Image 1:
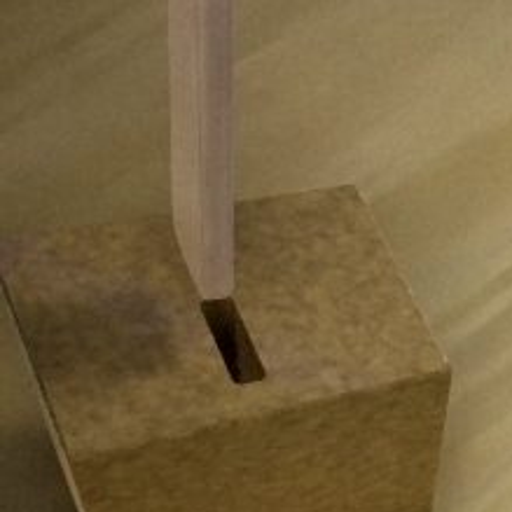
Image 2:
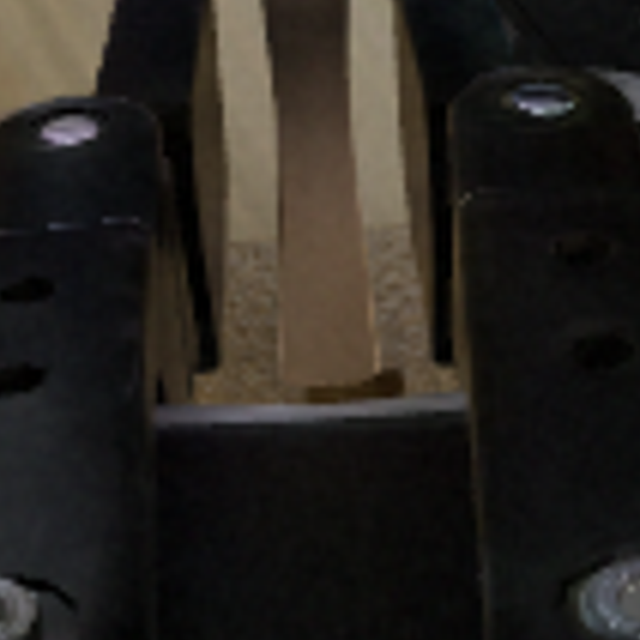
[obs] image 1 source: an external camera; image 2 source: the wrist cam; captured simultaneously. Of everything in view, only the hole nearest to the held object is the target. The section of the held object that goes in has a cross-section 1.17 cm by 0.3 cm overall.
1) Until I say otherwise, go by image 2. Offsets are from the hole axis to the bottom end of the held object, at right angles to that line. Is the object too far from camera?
No
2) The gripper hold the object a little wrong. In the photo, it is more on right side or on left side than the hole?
Left side
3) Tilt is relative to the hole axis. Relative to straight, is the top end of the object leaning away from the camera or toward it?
It leans 4.1 degrees away from the camera.
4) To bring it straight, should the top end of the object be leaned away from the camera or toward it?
Lean it 4.1 degrees toward the camera.
